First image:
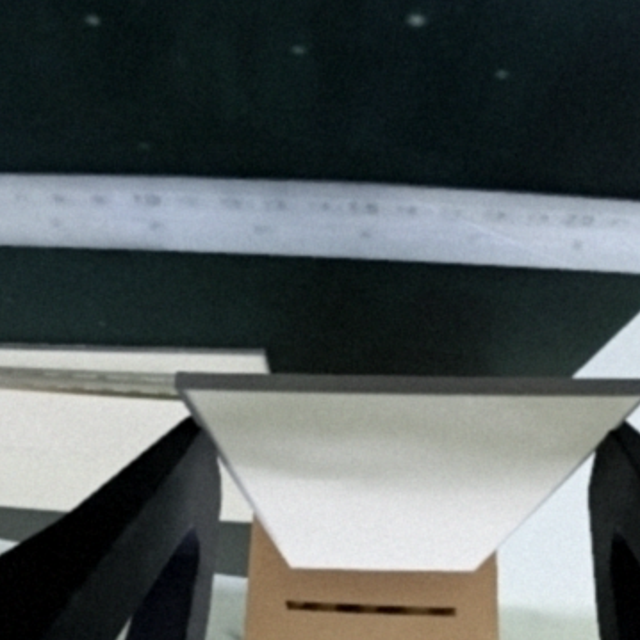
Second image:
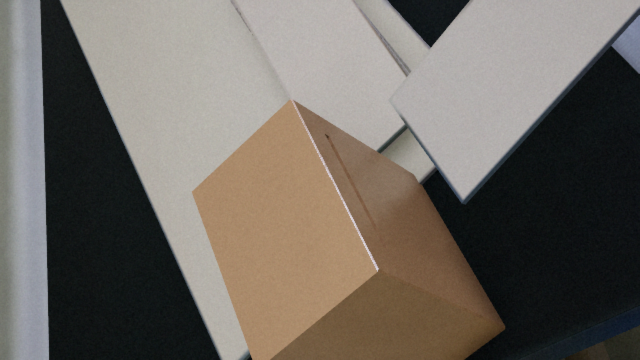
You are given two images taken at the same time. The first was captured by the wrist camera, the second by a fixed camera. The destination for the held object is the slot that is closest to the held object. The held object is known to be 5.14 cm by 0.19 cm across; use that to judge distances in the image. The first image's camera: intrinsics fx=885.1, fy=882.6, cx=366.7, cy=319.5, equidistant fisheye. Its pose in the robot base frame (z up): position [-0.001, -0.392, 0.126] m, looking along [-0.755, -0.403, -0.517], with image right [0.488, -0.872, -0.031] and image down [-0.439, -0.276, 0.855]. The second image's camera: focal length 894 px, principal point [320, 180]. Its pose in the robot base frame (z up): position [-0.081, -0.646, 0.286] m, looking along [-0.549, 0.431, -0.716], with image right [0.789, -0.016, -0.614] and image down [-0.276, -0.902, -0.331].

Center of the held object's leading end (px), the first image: [382, 566]
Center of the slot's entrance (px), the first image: [371, 609]
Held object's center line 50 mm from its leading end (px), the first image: [387, 541]
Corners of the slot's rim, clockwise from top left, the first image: [285, 600], [456, 607], [456, 616], [285, 609]
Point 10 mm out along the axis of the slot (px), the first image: [374, 602]
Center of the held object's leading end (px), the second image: [423, 150]
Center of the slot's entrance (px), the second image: [355, 188]
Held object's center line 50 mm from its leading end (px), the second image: [527, 30]
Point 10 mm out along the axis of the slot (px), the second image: [377, 169]
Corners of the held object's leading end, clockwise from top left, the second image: [386, 101], [390, 103], [465, 204], [461, 203]
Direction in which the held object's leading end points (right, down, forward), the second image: [-0.59, 0.72, 0.38]
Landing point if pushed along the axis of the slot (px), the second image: [368, 197]
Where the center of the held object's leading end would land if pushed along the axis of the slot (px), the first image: [375, 587]

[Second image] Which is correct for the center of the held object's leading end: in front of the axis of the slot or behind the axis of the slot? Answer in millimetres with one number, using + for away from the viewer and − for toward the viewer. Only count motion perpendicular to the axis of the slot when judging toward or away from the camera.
5.0

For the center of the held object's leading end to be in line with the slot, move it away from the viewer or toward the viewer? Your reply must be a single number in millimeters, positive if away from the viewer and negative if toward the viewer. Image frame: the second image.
-5.0

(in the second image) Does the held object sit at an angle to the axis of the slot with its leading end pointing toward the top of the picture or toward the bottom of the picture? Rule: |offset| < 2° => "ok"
Down

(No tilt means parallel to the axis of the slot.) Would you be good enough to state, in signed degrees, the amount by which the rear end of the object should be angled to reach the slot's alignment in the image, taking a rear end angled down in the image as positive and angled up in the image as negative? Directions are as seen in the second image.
+8°

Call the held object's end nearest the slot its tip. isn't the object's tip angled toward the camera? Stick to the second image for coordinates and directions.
no

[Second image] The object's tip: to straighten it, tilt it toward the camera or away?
Toward, by 4°.

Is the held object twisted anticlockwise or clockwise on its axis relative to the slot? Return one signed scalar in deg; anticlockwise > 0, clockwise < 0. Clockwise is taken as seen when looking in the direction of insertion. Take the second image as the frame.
1

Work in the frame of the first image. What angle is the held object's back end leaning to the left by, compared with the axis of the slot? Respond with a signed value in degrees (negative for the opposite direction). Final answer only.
4

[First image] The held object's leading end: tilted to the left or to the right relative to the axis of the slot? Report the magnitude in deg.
Right, 4°

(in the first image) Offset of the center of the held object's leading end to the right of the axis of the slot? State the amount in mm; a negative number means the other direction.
1.1
